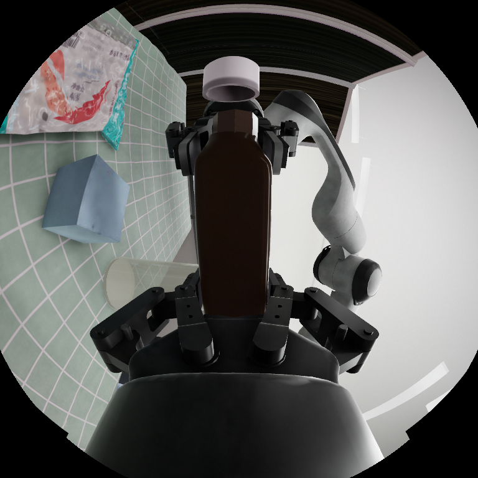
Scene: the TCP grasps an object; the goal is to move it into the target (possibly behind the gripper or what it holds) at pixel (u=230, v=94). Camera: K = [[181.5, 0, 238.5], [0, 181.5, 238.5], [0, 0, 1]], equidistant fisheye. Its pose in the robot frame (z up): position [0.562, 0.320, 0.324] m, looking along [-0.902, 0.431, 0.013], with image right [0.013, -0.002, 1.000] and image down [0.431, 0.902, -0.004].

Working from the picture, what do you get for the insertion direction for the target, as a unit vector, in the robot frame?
[0.00, -1.00, -0.01]
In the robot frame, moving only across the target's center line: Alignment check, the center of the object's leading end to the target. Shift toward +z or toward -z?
-z
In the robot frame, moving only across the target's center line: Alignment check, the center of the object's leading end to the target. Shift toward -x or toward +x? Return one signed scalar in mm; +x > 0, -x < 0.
+7.2
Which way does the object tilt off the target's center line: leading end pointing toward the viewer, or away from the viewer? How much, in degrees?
8° away
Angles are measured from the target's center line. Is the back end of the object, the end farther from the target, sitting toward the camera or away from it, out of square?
Toward the camera
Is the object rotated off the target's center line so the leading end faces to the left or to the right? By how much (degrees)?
1° right
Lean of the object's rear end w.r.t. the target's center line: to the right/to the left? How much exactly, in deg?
1° left
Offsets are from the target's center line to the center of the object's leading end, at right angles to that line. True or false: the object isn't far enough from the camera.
False
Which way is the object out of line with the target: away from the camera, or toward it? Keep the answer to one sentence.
It is out of line away from the camera.
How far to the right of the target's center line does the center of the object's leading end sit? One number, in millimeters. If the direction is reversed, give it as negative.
+3.1
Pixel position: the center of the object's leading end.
(235, 117)
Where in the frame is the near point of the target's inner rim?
(230, 85)
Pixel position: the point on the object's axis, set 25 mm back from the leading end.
(235, 150)
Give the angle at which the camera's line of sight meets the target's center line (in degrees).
70
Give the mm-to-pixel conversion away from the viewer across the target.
0.5
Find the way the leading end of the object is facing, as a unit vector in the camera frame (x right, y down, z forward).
[0.01, -0.95, -0.30]
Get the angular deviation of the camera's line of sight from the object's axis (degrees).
69
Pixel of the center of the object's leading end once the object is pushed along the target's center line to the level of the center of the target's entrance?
(235, 97)
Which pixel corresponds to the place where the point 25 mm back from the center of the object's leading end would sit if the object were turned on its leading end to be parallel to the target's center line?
(235, 151)
